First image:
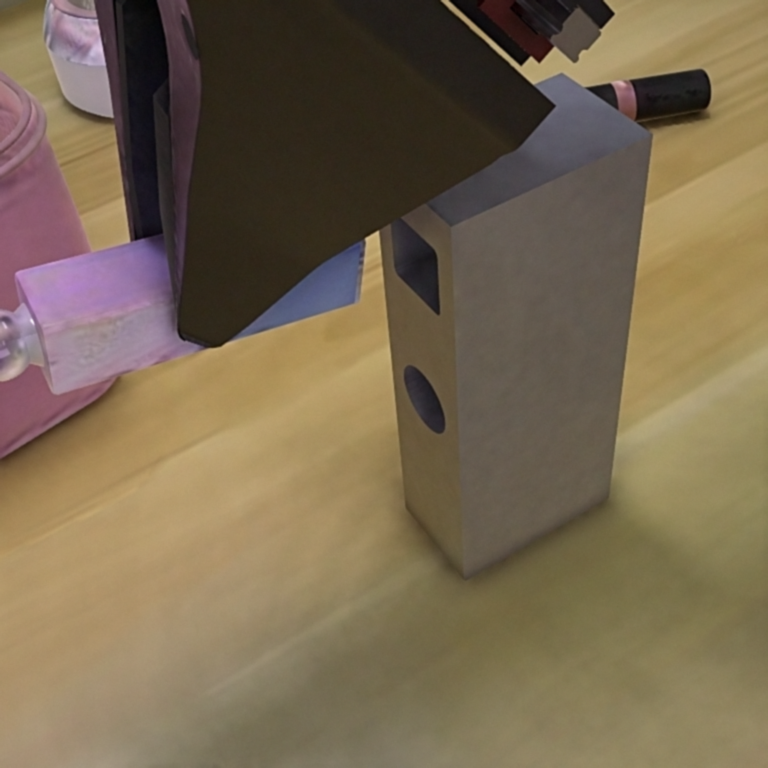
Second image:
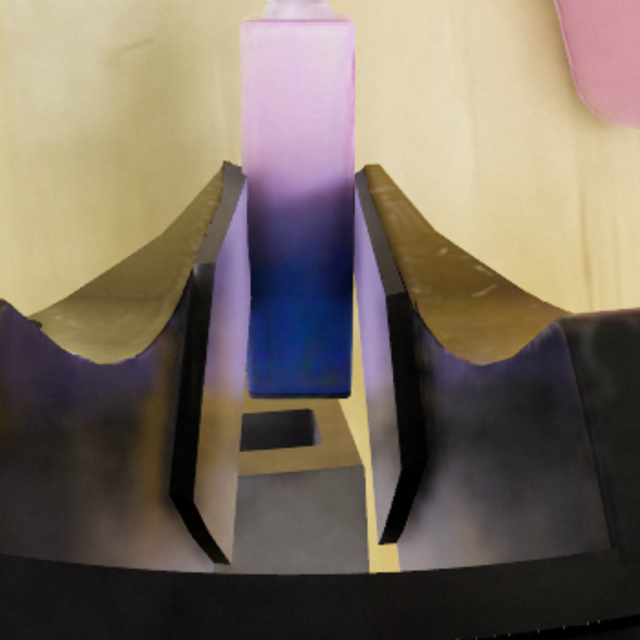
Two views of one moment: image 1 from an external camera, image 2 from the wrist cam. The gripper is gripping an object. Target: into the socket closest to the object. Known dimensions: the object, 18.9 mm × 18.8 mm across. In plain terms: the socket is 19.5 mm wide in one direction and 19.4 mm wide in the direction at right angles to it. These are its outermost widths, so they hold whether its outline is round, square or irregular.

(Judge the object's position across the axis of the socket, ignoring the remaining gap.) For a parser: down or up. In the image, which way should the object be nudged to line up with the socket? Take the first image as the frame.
down

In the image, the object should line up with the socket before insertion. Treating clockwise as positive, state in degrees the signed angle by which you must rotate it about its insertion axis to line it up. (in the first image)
-5°

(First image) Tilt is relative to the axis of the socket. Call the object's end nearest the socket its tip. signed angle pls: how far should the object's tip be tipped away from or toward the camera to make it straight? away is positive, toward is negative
-4°

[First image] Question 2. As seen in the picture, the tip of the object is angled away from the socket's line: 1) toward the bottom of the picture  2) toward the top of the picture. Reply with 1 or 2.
1
